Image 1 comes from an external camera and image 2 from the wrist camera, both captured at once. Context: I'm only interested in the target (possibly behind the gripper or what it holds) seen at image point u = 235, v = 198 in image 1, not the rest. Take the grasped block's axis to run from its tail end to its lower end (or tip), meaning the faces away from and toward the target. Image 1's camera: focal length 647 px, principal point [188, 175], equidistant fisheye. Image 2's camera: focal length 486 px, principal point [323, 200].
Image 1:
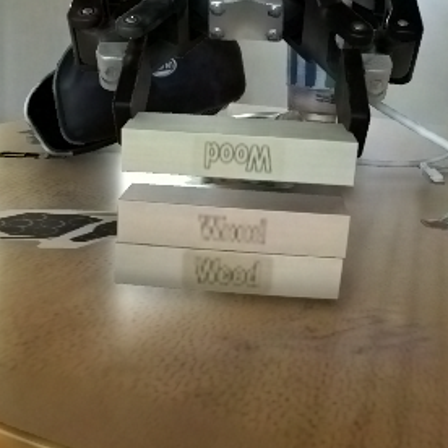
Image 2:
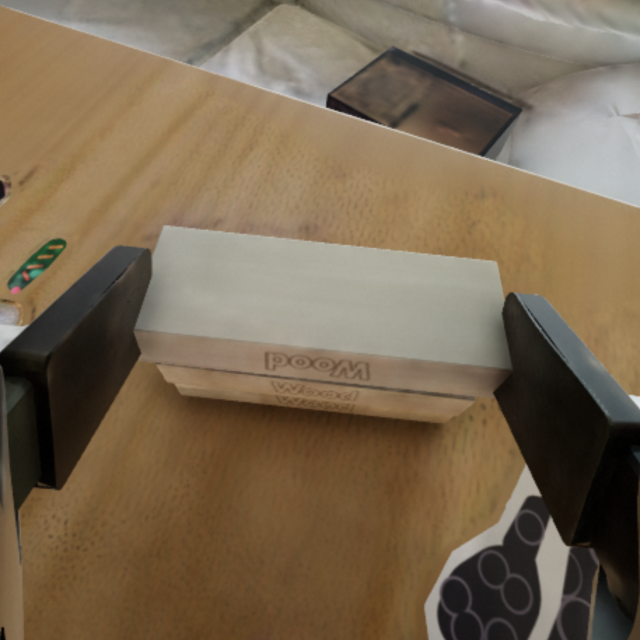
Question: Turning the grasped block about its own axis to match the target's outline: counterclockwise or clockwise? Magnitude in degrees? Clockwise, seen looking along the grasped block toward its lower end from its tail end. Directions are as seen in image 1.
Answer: 1° clockwise
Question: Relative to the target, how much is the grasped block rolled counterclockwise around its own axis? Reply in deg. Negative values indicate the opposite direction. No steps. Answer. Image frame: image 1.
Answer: 1
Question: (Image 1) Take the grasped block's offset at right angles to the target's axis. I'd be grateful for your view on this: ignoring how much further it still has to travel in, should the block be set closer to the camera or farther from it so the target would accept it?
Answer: closer
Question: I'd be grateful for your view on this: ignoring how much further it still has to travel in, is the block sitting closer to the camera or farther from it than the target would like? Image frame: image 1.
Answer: farther
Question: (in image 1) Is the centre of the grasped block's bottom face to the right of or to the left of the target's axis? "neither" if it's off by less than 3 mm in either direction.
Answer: neither
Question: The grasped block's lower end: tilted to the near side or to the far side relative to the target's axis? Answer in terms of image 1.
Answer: Far side
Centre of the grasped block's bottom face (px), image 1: [238, 167]
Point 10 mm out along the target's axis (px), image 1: [237, 168]
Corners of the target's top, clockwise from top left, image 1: [131, 181], [342, 196], [352, 215], [116, 199]
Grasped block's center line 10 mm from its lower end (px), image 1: [240, 138]
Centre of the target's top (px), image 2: [320, 332]
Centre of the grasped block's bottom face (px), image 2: [321, 325]
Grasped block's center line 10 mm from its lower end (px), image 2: [324, 303]
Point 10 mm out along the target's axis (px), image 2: [323, 316]
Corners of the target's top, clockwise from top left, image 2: [181, 270], [468, 303], [478, 402], [152, 365]
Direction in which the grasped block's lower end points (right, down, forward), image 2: [-0.08, 0.66, 0.75]
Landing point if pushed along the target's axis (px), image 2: [318, 341]
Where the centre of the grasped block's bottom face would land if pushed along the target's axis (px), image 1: [236, 196]
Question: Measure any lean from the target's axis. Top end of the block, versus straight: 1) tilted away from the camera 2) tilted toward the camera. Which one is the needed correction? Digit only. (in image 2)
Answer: 2
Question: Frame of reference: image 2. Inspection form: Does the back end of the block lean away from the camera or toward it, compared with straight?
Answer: The back end leans 5° away from the camera.
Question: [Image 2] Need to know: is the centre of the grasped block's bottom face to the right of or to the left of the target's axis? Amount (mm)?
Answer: 0.2 mm left
